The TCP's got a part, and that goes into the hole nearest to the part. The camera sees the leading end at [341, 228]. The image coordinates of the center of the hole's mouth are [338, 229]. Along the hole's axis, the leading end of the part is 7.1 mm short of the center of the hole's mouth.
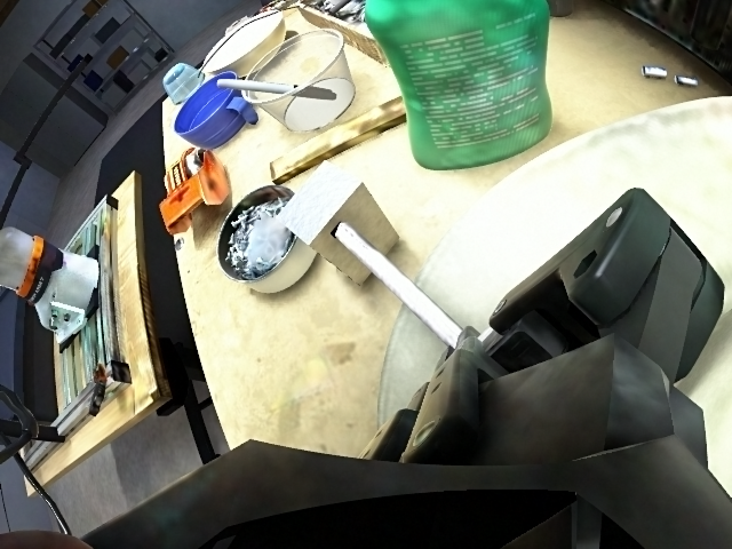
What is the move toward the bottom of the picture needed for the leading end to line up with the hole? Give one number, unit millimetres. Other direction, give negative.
1.3
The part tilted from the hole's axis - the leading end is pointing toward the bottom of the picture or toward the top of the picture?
up
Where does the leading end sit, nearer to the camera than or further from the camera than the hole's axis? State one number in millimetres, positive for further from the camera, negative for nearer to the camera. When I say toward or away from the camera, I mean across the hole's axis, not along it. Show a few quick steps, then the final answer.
Leading end at [341, 228], hole at [338, 229]
Gap along the axis ≈ 7.1 mm
Pushed straight in, it lands at [332, 222]
Its miss has a component of 8.4 px nearer to the camera
Scale that way ≈ 1.09 px/mm
Offset = 8.4 / 1.09 = 7.7 mm
So: -7.7
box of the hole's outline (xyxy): [329, 220, 346, 238]
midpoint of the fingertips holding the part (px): [472, 353]
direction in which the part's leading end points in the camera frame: [-0.63, -0.62, 0.47]
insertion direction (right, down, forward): [-0.68, -0.55, 0.48]
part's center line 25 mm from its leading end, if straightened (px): [373, 252]
